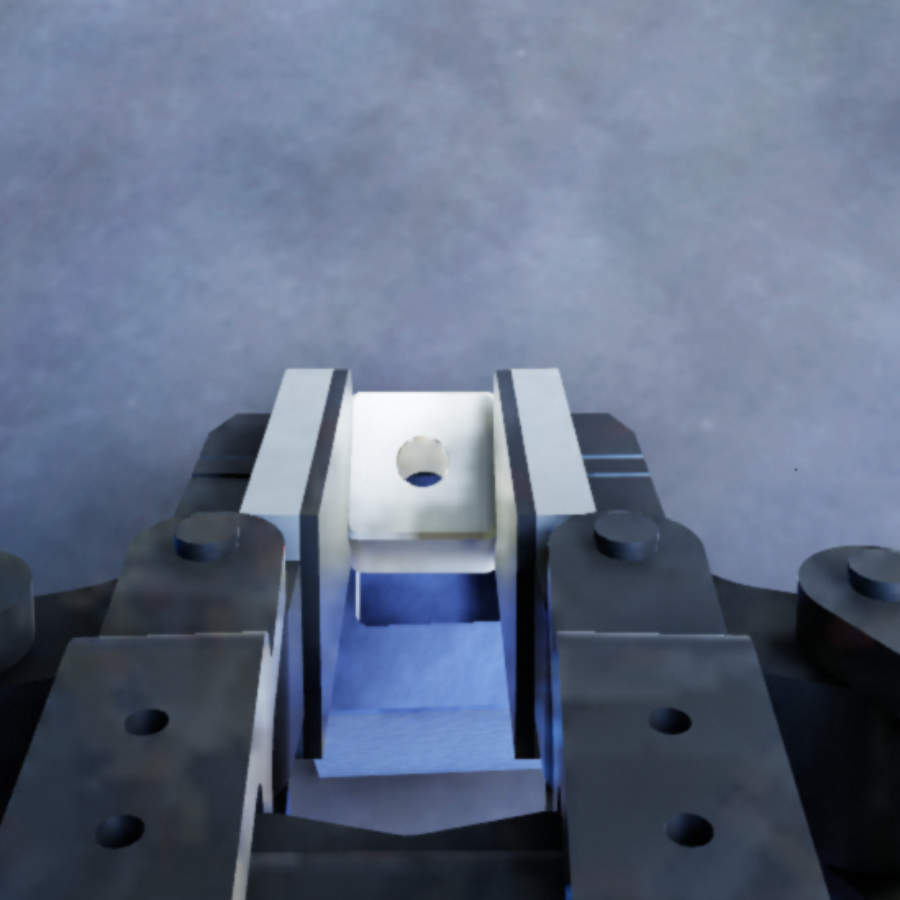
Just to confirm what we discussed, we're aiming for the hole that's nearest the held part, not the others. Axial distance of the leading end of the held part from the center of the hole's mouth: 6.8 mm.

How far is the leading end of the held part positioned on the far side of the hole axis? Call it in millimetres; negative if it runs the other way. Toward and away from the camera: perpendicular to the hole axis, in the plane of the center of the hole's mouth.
+2.9
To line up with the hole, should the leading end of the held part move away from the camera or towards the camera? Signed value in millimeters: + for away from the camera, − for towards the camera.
-2.9
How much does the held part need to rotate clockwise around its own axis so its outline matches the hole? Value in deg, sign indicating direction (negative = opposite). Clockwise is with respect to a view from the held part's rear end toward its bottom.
-2
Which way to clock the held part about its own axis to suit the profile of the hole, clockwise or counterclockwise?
Counterclockwise
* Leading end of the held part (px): (424, 501)
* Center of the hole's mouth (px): (430, 547)
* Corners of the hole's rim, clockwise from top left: (356, 478), (500, 473), (509, 620), (355, 626)
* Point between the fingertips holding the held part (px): (422, 482)
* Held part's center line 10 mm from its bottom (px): (423, 468)
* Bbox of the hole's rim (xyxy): [355, 473, 509, 626]
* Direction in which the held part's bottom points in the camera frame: [0.00, 0.60, 0.80]
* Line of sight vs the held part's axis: 20°
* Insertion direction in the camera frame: [0.00, 0.61, 0.79]
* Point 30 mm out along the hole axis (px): (426, 441)
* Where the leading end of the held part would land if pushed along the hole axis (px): (425, 523)
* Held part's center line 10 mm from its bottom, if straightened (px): (423, 466)
